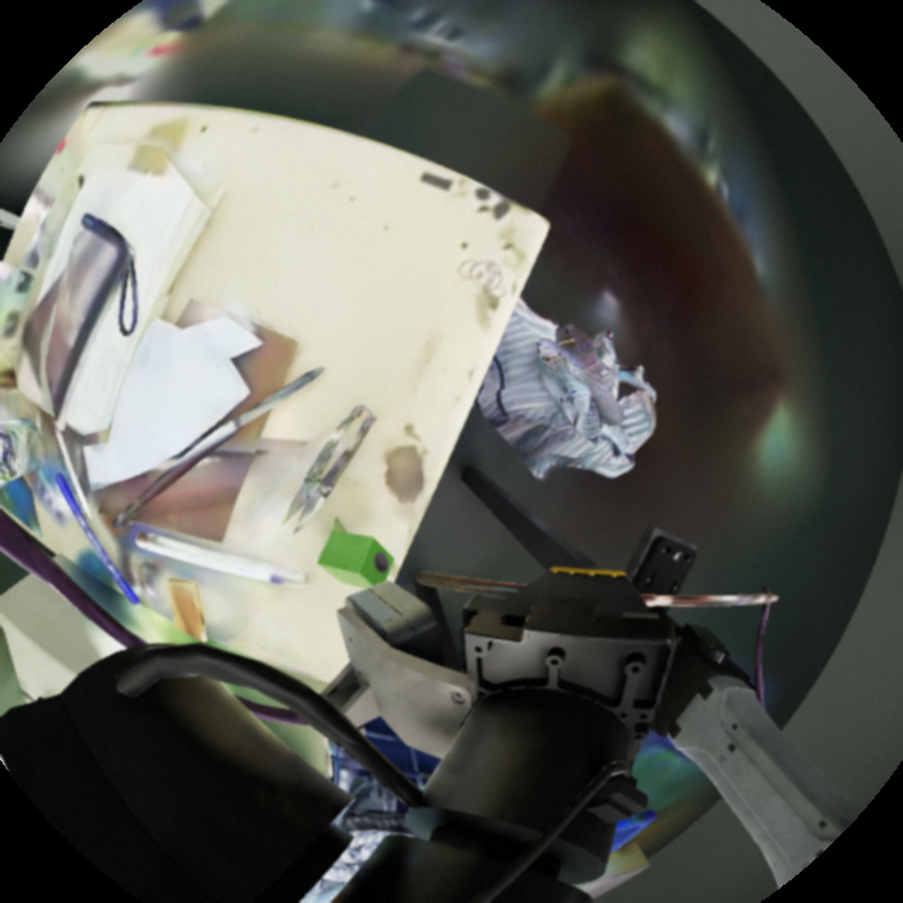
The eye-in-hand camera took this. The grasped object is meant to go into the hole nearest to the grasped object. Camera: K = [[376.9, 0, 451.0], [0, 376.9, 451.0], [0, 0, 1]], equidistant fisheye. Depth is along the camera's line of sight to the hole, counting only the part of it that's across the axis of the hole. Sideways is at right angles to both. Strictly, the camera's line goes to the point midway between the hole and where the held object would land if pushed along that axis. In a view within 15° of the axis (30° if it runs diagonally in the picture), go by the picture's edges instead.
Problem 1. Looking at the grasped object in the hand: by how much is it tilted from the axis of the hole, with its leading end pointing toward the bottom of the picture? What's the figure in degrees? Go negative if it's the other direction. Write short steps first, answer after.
Leading end at (419, 577)
50 mm back along its center line: (495, 588)
If it were straight, that would be at (495, 588)
The difference has a component of 0.3 px toward the bottom of the picture
At about 1.72 px/mm, that's 0.3 / 1.72 = 0.2 mm
Its back end leans asin(0.2 / 50) = 0° that way
Final answer: 0
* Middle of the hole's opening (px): (381, 562)
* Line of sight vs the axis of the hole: 56°
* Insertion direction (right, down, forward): [-0.91, 0.00, 0.41]
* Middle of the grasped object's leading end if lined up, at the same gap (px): (419, 569)
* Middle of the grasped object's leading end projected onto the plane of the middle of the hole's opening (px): (381, 570)
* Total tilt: 1°
